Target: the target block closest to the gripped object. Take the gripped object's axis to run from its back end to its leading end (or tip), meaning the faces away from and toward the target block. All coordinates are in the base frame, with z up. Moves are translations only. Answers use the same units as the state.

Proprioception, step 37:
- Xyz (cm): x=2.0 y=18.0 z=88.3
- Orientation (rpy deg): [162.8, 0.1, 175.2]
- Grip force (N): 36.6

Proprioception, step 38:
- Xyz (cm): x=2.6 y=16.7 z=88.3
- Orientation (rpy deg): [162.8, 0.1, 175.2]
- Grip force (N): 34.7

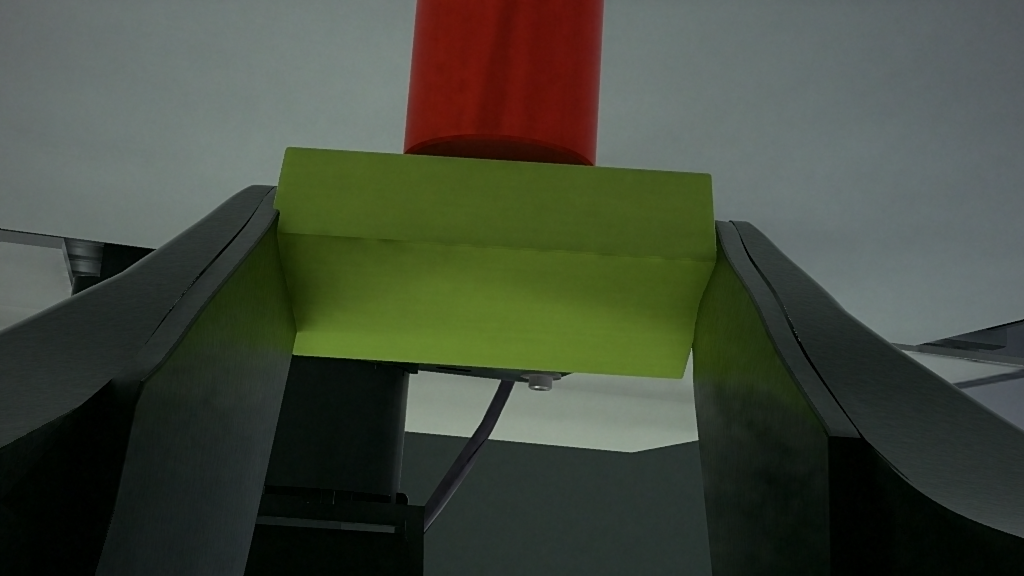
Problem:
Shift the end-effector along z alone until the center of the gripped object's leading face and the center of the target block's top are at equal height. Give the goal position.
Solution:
x=2.6 y=16.7 z=87.6
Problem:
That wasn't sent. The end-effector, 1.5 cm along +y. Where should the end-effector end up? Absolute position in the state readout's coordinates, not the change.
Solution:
x=2.6 y=18.2 z=88.3
